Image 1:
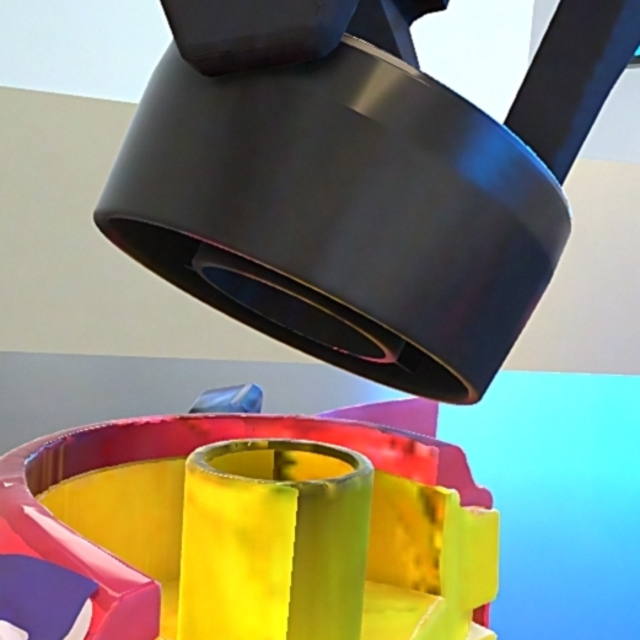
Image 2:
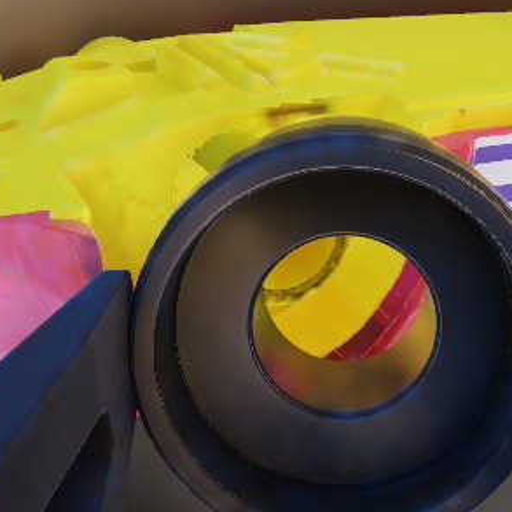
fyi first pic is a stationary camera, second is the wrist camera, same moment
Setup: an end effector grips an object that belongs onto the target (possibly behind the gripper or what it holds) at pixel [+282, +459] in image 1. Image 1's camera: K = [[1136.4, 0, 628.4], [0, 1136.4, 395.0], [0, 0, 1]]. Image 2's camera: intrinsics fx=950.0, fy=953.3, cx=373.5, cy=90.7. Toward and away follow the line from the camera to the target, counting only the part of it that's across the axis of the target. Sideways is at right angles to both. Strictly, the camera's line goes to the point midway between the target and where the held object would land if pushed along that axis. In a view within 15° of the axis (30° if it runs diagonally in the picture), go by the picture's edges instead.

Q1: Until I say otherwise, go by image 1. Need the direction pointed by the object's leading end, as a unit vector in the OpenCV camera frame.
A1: [-0.38, 0.90, -0.22]

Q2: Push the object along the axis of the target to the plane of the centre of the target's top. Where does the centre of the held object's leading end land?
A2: (284, 461)

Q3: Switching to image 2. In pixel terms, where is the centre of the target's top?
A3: (291, 241)

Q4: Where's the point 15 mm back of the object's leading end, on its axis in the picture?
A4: (344, 325)

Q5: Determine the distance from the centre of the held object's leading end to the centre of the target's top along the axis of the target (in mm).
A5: 16.0

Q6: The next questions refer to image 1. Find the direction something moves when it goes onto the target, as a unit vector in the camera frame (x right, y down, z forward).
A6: [-0.12, 0.98, 0.18]

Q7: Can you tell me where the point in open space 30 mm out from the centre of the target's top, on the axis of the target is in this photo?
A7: (300, 188)

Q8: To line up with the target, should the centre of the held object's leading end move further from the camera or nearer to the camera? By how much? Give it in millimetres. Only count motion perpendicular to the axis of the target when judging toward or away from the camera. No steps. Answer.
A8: 0.8 mm further

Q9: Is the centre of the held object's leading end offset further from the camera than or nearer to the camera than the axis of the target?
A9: Nearer

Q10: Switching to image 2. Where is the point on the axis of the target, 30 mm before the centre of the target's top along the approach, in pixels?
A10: (394, 335)

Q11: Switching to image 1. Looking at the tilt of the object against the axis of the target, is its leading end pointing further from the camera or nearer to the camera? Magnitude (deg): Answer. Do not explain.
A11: 18.2 degrees nearer

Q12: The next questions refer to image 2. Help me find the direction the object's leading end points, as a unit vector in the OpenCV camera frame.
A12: [-0.03, -0.13, 0.99]

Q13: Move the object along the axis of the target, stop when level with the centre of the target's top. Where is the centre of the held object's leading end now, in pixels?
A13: (294, 237)

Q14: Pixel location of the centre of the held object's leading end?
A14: (344, 282)

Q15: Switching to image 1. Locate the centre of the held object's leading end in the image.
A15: (293, 319)

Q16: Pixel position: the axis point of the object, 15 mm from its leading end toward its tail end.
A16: (353, 199)
